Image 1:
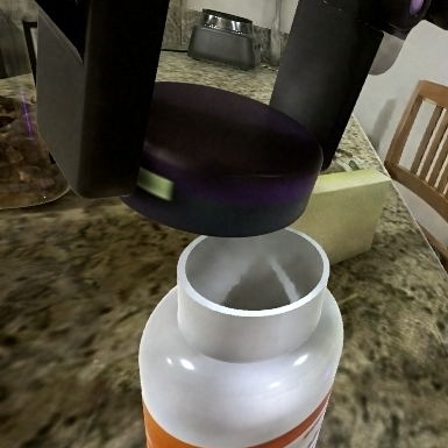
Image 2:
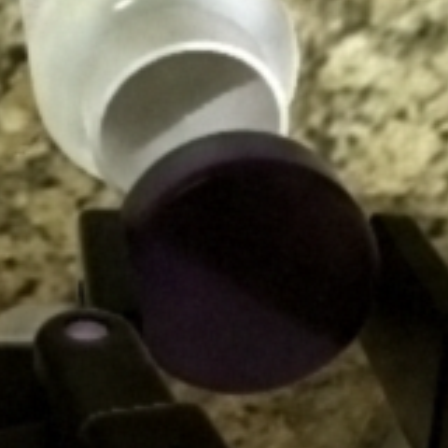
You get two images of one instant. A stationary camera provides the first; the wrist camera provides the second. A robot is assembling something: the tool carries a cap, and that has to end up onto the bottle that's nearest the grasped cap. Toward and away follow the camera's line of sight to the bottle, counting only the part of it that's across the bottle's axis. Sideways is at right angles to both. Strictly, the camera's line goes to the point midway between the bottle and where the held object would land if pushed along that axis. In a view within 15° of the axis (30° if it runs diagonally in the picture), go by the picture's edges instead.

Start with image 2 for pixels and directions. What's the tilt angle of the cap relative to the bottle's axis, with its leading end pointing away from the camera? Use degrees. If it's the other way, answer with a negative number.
10
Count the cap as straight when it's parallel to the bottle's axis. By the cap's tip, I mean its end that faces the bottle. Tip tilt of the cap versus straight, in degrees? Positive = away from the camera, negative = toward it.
+10°
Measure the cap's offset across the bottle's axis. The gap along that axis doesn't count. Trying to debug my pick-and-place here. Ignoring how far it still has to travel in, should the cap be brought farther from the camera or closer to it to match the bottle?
Closer
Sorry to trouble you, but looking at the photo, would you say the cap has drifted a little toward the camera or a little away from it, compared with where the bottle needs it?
away
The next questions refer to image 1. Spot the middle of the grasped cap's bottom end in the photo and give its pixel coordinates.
(219, 178)
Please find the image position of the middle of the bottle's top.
(259, 260)
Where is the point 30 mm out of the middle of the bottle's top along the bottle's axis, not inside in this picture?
(272, 142)
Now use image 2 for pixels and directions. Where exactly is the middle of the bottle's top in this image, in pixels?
(190, 132)
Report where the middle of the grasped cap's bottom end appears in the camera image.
(234, 245)
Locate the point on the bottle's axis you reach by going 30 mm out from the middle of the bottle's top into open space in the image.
(230, 234)
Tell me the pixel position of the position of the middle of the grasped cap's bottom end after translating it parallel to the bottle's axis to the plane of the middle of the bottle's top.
(210, 184)
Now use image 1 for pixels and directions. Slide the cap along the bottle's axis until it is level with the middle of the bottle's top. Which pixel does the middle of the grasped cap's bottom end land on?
(217, 245)
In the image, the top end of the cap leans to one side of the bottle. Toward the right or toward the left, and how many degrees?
Toward the right, 9°
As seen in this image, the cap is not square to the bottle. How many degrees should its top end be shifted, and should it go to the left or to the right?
9 degrees, to the left
